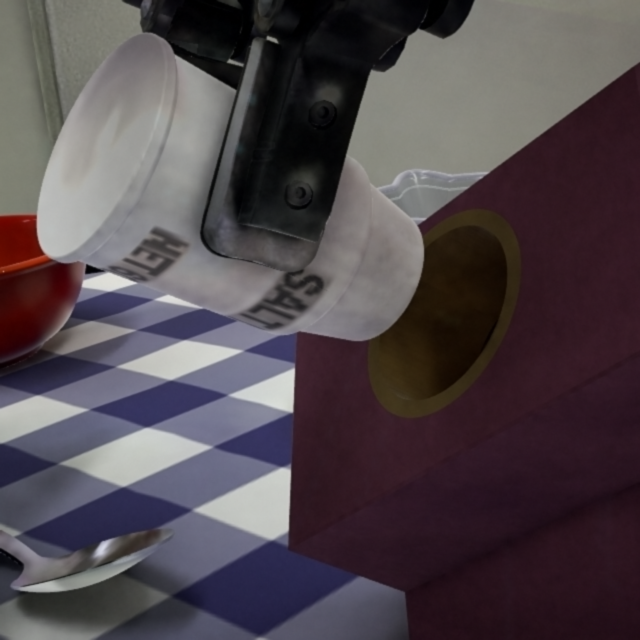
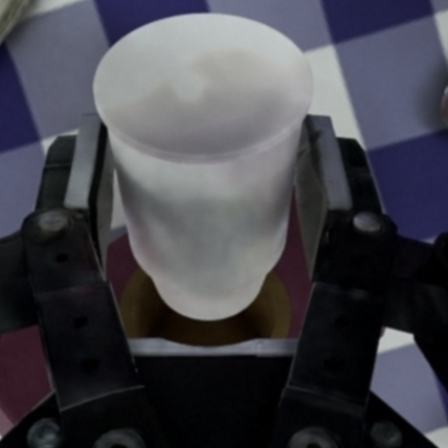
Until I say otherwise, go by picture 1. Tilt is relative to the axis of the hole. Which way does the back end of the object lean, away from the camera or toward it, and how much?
Toward the camera, 2 degrees.

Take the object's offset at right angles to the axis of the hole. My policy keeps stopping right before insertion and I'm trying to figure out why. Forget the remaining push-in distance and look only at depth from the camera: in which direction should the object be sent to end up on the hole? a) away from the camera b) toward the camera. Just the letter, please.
b

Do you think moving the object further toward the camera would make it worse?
No
